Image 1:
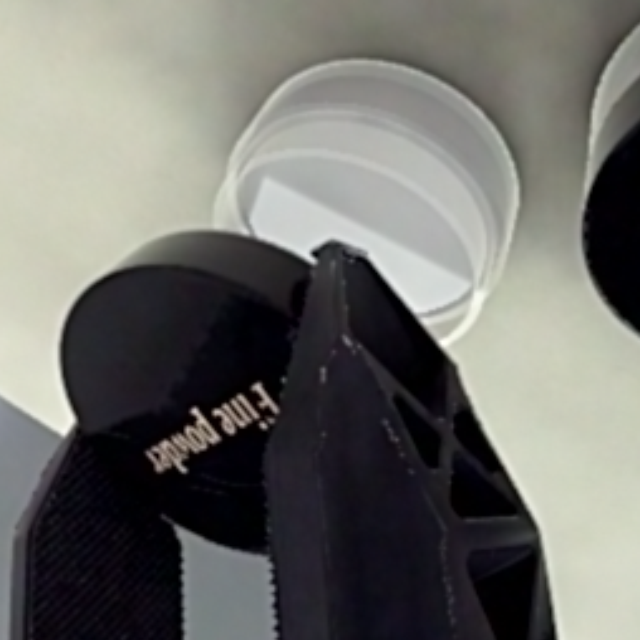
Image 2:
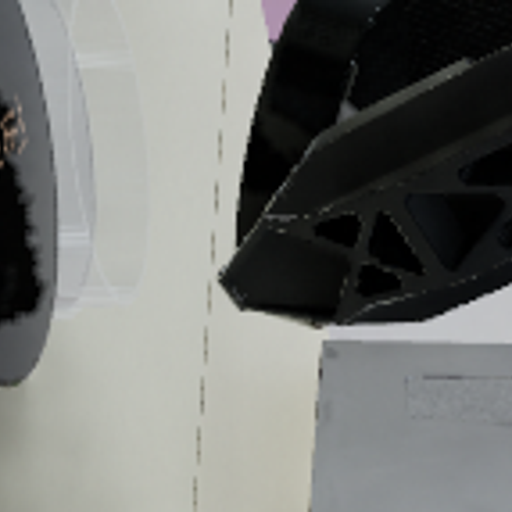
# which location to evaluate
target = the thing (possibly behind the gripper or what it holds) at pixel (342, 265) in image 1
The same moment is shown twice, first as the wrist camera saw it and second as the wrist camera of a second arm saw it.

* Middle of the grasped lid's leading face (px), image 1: (243, 385)
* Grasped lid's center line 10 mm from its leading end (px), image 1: (211, 427)
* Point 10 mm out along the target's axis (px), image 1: (320, 310)
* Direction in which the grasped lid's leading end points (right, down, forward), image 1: [0.48, -0.37, 0.79]
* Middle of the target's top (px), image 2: (112, 145)
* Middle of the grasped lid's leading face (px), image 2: (291, 147)
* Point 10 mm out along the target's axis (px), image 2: (178, 144)
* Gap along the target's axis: 26.3 mm
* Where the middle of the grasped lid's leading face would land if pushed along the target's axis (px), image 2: (122, 149)
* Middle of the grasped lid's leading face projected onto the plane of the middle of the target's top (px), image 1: (309, 263)
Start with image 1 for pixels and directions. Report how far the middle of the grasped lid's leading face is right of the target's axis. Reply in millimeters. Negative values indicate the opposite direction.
-5.1
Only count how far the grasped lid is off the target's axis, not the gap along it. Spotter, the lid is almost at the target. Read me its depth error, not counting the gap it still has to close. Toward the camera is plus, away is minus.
-3.5 mm
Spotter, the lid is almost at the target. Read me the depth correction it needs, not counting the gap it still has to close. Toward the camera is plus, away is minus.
+3.5 mm
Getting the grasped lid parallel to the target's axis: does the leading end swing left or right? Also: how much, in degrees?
Left, 6°
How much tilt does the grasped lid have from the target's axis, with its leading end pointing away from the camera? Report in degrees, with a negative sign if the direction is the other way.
17
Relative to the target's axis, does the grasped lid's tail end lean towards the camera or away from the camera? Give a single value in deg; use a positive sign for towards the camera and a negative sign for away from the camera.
17
